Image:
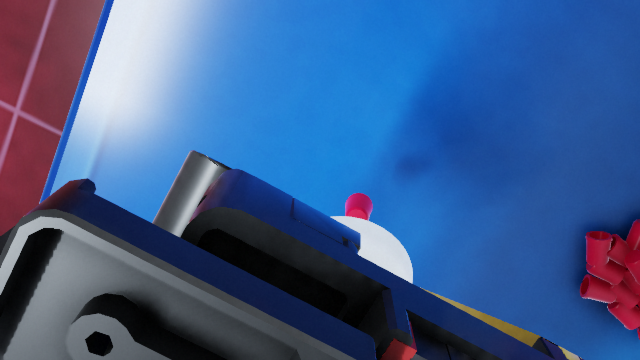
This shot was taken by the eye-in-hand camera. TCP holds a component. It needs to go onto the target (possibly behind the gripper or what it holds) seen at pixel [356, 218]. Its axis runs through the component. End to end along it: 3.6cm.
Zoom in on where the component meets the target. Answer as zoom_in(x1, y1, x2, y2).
zoom_in(250, 110, 500, 360)
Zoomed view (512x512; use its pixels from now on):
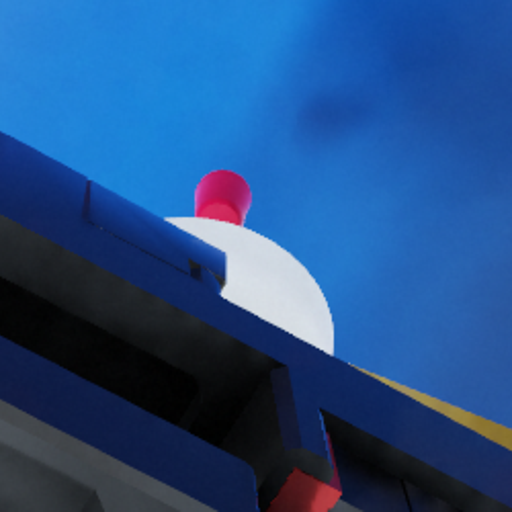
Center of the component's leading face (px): [196, 329]
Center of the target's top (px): [218, 222]
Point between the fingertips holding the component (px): [188, 344]
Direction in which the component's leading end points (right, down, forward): [0.15, -0.51, 0.85]
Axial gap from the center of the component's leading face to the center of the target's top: 38.7 mm
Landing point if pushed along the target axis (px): [219, 207]
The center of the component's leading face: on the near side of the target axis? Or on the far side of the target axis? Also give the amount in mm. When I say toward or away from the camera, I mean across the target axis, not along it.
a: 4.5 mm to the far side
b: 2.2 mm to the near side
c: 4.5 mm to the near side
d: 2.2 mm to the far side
b
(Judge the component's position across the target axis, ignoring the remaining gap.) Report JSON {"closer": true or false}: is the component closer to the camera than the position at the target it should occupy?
{"closer": true}
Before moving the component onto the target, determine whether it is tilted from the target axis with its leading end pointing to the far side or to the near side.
Near side
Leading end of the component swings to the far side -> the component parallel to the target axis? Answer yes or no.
Yes
